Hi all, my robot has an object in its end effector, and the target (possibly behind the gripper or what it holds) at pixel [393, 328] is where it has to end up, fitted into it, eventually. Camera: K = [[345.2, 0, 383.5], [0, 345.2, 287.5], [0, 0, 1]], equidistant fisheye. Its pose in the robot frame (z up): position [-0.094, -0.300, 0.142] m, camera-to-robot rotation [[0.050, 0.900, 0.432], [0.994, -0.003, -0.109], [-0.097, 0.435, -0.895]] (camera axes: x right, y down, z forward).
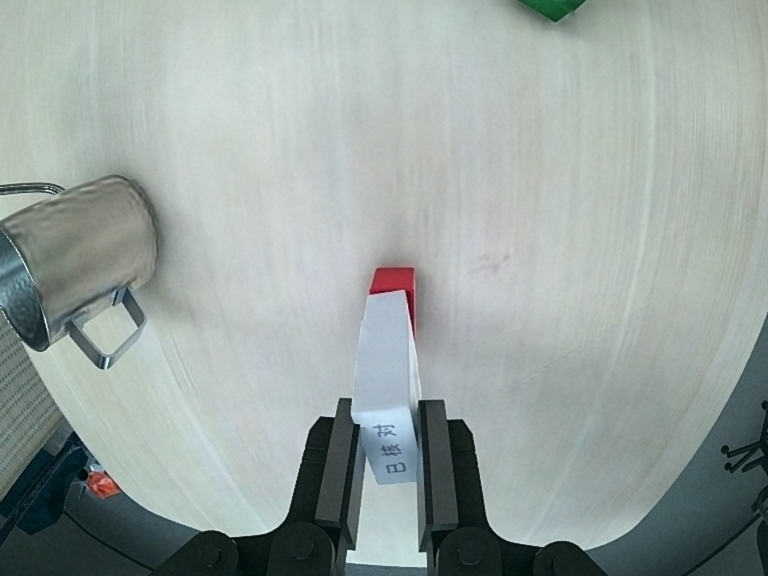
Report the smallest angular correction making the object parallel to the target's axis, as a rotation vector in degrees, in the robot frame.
[4, 0, 0]

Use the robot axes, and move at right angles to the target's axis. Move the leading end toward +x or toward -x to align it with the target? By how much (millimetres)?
0.1 mm +x

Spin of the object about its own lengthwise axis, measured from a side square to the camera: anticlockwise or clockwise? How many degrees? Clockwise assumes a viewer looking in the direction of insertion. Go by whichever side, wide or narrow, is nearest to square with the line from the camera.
10.7° anticlockwise

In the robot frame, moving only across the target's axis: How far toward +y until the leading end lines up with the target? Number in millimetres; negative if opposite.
-0.2

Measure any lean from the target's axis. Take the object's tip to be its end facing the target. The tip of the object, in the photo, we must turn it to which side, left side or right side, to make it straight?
right

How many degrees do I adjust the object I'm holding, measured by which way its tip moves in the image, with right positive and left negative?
3.7°

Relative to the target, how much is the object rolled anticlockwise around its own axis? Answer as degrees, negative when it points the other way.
7.9

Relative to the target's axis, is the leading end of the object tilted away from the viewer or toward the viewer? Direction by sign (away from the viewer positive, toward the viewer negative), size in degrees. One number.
0.6

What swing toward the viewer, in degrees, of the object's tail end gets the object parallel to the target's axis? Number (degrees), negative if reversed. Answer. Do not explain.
-0.6

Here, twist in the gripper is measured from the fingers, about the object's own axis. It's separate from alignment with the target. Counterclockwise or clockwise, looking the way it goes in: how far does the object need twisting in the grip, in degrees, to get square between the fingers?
clockwise, 10.3 degrees

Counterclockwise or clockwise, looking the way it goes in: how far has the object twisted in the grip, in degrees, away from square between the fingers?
counterclockwise, 10.3 degrees

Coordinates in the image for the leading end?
(393, 329)

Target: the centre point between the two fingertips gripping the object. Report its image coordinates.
(391, 438)

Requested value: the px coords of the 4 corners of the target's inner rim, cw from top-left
(371, 290), (411, 290), (412, 362), (376, 361)

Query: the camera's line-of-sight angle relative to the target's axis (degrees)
32.8

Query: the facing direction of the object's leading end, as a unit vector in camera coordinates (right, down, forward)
[0.03, -0.43, 0.90]

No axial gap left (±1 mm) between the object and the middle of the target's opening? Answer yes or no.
yes

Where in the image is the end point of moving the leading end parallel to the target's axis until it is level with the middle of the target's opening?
(393, 328)

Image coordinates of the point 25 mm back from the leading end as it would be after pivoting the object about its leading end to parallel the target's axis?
(388, 367)
